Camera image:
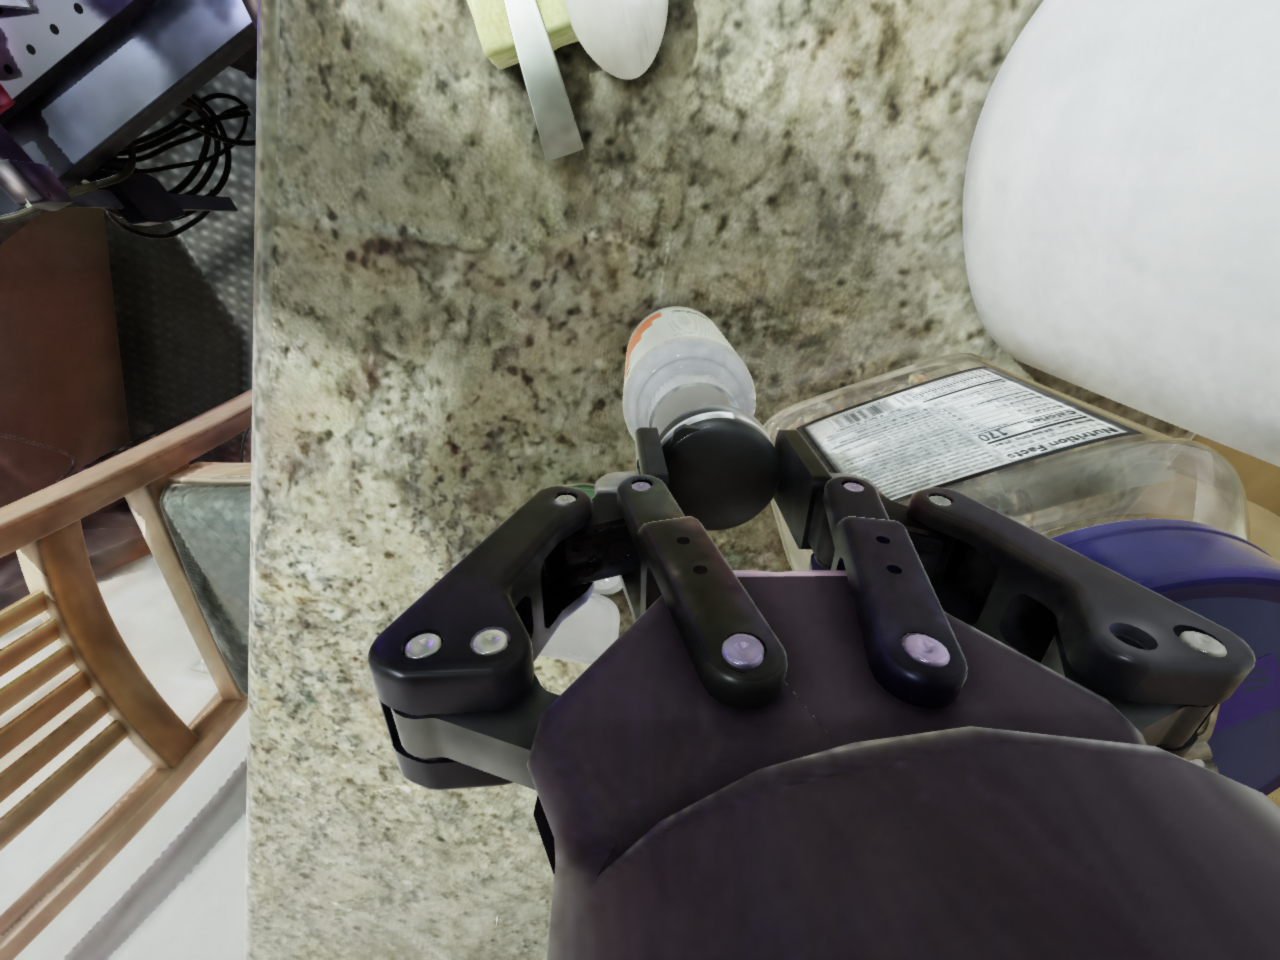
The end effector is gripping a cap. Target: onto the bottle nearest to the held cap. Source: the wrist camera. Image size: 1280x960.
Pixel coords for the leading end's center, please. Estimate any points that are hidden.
[711, 459]
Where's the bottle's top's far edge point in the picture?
[707, 469]
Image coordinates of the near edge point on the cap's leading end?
[695, 406]
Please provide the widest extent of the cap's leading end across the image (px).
121 px
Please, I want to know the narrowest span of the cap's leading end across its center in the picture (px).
103 px
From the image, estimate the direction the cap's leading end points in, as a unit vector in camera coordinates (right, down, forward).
[-0.01, -0.52, 0.85]
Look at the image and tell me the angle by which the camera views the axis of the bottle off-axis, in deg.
22°
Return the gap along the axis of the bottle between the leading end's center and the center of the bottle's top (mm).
5.1 mm
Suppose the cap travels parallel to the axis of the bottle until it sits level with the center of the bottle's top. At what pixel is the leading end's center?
[709, 453]
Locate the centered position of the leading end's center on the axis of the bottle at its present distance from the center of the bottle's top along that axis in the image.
[697, 433]
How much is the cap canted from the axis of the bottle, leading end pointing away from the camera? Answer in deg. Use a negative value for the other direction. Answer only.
-5
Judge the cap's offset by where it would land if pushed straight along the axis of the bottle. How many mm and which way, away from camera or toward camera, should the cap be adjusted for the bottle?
10.3 mm toward the camera.
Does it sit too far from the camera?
Yes.
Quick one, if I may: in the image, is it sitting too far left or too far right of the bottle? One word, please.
right
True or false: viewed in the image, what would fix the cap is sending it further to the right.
False
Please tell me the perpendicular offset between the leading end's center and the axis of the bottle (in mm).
10.5 mm
